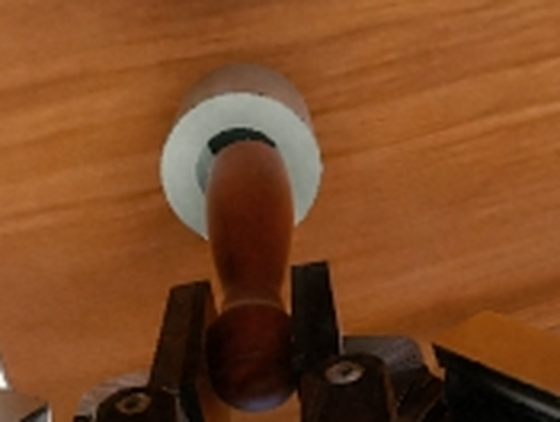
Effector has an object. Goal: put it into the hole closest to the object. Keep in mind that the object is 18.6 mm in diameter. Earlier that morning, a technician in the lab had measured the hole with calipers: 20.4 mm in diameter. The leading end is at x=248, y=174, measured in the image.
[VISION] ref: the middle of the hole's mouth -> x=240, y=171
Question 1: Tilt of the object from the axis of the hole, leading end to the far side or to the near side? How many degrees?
near side, 12°

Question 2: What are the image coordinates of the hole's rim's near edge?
x=242, y=127

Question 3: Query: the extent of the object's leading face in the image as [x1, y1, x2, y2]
[209, 139, 287, 208]

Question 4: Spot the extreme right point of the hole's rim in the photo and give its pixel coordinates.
x=285, y=172

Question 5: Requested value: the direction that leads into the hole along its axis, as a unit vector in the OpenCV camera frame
[-0.04, -0.10, 0.99]

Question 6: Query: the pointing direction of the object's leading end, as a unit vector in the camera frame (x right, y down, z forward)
[-0.06, -0.31, 0.95]

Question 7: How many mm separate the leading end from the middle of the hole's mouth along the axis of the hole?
Unclear from this far: about 0 to 16 mm. A closer look would help.

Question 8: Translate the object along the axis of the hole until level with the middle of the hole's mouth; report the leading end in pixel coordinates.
x=248, y=170

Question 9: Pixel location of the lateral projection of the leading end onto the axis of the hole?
x=240, y=174
